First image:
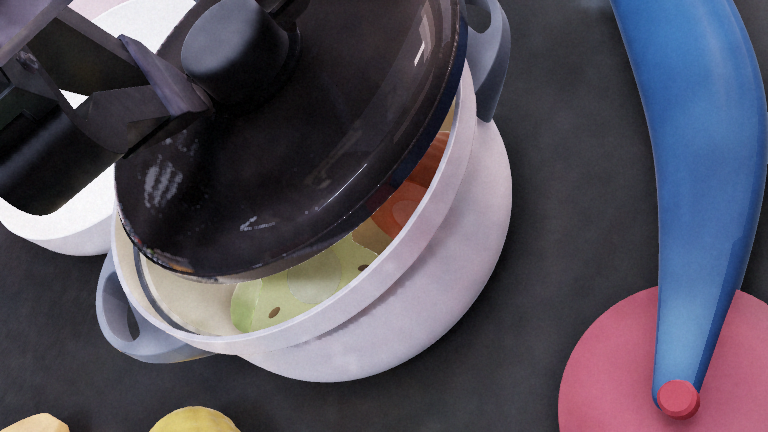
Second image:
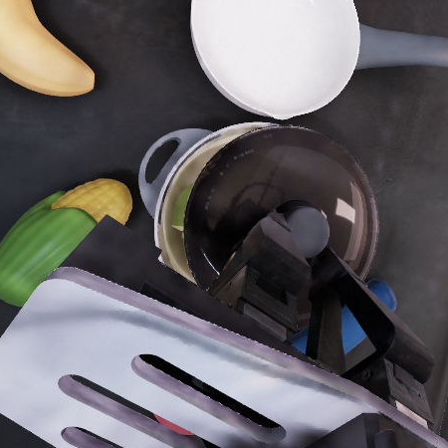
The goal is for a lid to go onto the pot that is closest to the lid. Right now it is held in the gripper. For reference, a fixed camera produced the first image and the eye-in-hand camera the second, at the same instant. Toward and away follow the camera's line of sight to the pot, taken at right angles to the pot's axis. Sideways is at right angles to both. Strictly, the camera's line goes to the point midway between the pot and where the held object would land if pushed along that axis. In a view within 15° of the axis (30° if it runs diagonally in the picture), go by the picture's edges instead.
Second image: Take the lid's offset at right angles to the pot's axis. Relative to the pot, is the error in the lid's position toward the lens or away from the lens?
Away from the lens
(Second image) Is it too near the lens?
No
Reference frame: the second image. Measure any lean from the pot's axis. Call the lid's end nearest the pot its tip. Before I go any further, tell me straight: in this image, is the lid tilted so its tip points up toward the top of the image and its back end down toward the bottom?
No
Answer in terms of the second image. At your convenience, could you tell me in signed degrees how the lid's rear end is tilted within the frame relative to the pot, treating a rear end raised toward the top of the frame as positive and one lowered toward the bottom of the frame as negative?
+2°
